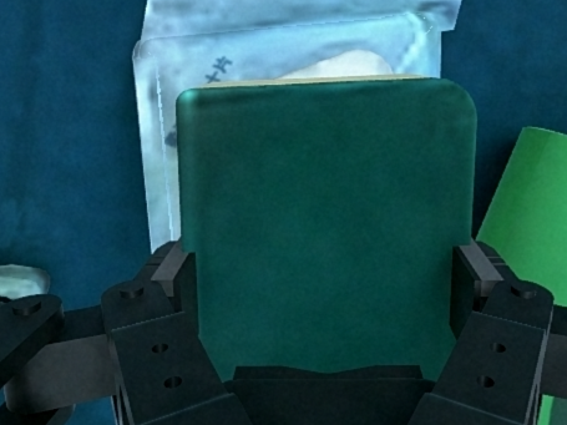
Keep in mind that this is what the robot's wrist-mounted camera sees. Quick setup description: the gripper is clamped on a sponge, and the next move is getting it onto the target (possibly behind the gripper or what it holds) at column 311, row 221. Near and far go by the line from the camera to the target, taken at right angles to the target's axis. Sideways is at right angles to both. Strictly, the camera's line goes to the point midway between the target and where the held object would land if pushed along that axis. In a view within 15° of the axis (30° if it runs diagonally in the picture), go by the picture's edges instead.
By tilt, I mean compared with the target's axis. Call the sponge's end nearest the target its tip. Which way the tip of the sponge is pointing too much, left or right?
It points too much to the right.
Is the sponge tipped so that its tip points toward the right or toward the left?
Its tip points toward the right.
